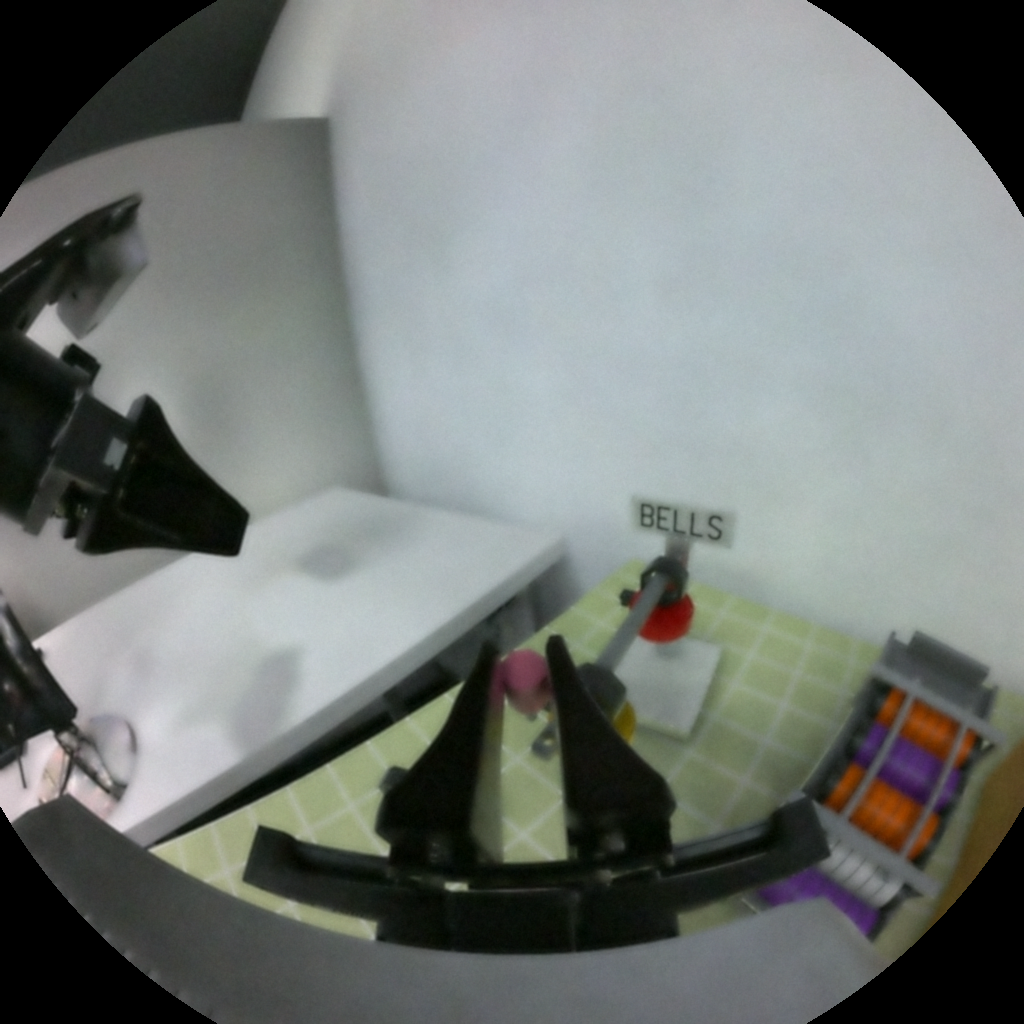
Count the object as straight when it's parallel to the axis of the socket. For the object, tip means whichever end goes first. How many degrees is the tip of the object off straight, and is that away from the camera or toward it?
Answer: 14.7°, away from the camera
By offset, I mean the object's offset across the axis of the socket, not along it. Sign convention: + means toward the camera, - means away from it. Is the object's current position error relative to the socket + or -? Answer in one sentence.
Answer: The error is -.
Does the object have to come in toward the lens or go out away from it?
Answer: in
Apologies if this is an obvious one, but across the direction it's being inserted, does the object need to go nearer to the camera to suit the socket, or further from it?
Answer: nearer
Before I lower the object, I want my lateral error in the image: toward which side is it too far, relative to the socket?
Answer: The left.
